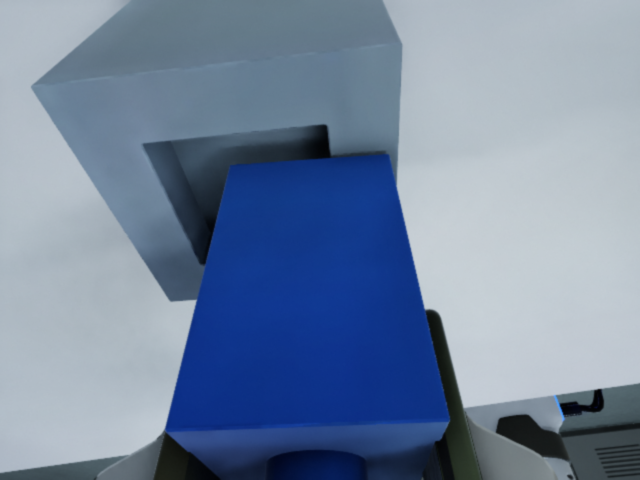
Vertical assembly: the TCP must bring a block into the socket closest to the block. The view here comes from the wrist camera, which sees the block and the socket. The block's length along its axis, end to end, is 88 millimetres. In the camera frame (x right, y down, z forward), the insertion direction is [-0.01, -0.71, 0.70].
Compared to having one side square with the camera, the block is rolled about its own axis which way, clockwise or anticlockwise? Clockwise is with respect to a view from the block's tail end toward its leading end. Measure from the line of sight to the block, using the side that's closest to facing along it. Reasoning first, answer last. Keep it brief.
Across its leading end, its midline runs from [246, 221] to [385, 212]
Square to the camera, that would run from [245, 217] to [385, 216]
So it's rolled about 5° anticlockwise
So: anticlockwise
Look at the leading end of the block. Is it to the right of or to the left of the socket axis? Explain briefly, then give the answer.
Leading end at [315, 217], socket at [254, 206]
Gap along the axis ≈ 1.9 mm
Pushed straight in, it lands at [315, 213]
Its miss has a component of 61.4 px to the right
Scale that way ≈ 3.17 px/mm
Offset = 61.4 / 3.17 = 19.4 mm
So: right
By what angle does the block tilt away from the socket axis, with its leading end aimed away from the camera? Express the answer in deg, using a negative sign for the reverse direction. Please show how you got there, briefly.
If it were straight, the block would be seen about 42° from end-on
It's seen about 43° from end-on
Its tail end leans 43 - 42 = 1° further from the camera, so its leading end points nearer to the camera
So: -1
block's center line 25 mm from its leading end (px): [315, 280]
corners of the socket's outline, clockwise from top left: [140, 143], [327, 123], [341, 254], [201, 266]
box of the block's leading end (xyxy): [229, 153, 389, 265]
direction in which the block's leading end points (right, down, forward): [-0.01, -0.73, 0.68]
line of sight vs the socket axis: 41°
